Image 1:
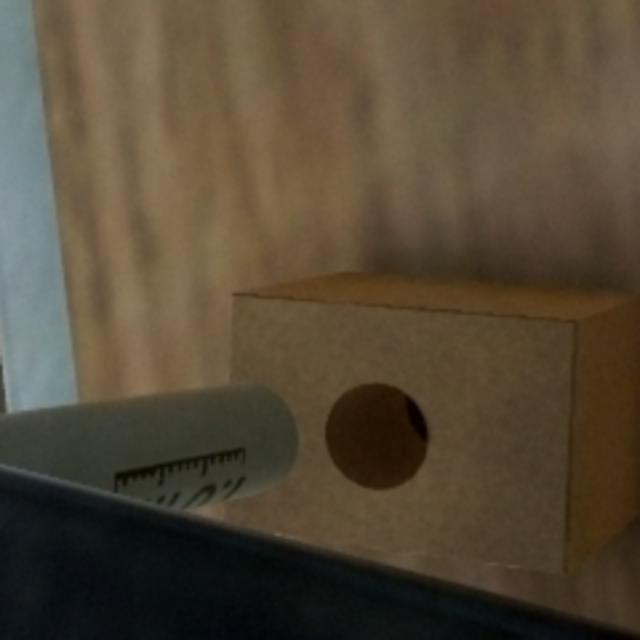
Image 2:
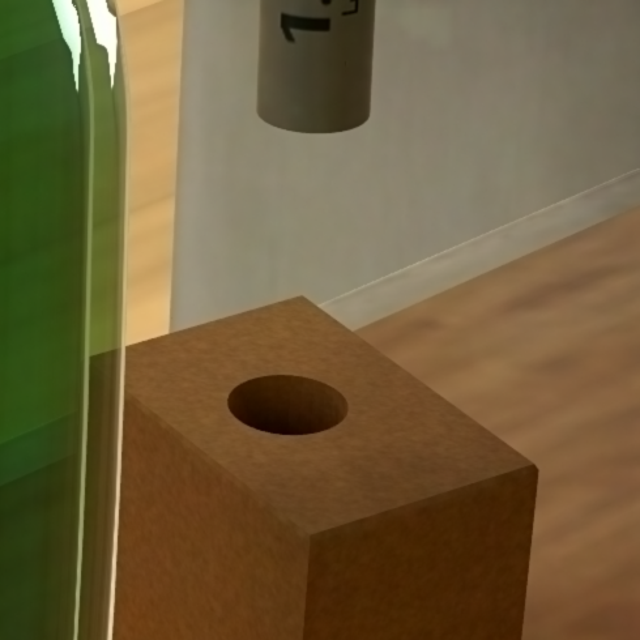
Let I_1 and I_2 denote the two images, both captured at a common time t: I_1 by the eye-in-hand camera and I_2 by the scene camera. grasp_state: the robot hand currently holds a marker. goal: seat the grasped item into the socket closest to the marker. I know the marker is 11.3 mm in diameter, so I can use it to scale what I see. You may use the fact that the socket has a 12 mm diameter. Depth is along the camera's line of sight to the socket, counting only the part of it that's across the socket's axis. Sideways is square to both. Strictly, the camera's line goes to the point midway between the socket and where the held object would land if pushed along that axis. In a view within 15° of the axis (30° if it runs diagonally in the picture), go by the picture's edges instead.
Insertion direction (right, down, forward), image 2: [-0.03, 0.85, 0.52]
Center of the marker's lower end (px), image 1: (248, 437)

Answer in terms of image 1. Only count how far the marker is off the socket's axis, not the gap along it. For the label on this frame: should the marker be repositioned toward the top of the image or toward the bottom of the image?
Bottom

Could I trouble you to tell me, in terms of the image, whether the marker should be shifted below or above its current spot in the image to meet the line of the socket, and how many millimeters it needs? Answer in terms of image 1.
Below, 5 mm
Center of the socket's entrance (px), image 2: (287, 404)

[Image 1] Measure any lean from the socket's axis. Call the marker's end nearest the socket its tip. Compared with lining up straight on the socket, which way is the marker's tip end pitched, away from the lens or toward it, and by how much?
Toward the lens, 4°

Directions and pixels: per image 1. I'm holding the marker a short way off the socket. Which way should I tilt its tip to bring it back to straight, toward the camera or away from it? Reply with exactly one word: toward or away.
away
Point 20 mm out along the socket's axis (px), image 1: (316, 461)

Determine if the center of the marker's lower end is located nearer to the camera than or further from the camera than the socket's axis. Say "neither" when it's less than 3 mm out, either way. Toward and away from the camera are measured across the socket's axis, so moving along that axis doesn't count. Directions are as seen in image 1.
neither

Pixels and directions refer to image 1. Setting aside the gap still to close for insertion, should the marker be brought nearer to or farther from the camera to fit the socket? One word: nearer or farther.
nearer
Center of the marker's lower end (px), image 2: (312, 114)
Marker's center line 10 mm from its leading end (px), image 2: (317, 16)
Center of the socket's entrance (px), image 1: (376, 436)

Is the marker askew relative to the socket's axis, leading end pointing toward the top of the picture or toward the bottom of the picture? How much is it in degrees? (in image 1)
Down, 4°

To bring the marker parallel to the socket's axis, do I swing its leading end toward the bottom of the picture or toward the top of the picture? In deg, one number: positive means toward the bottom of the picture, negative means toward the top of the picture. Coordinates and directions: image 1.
-4
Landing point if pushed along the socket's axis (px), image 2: (294, 380)
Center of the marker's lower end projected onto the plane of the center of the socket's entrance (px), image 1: (345, 402)
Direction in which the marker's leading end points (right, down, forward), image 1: [0.53, 0.03, 0.85]
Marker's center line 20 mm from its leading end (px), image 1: (151, 455)
